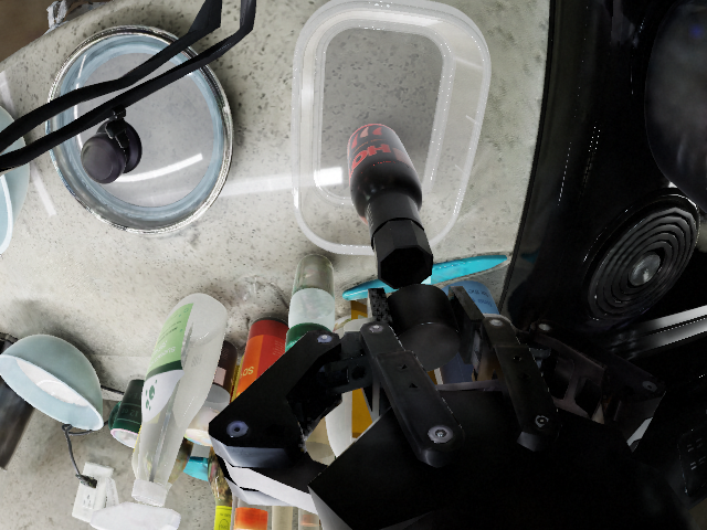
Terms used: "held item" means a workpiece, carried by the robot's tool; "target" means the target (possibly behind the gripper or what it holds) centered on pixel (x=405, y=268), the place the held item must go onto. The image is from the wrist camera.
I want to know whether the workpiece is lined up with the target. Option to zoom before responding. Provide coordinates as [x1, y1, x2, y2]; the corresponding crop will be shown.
[330, 190, 530, 390]
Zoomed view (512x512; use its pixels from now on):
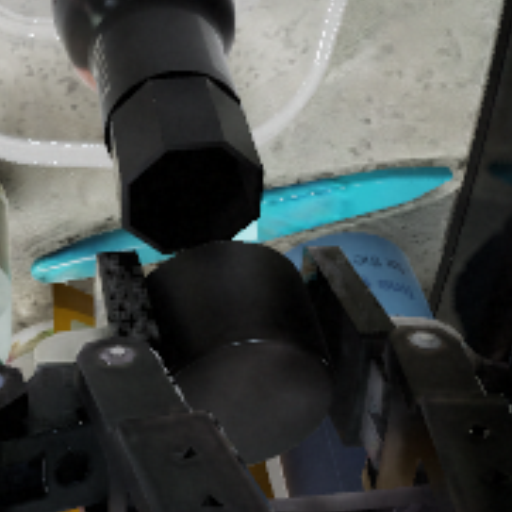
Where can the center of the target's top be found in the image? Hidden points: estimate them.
(192, 200)
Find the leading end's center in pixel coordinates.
(217, 311)
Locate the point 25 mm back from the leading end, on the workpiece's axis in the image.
(240, 407)
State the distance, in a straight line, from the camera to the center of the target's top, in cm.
17.2 cm
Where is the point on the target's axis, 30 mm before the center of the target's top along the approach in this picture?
(220, 317)
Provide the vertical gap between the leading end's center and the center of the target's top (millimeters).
14.7 mm
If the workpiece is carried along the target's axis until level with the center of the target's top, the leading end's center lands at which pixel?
(205, 257)
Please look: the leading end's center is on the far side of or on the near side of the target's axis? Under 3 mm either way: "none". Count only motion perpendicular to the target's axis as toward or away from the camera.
far side
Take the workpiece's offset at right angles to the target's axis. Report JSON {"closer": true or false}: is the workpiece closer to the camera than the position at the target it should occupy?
{"closer": false}
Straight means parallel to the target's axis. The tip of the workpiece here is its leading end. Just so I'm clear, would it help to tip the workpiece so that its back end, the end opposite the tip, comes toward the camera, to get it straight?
No
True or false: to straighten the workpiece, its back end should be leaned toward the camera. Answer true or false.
false
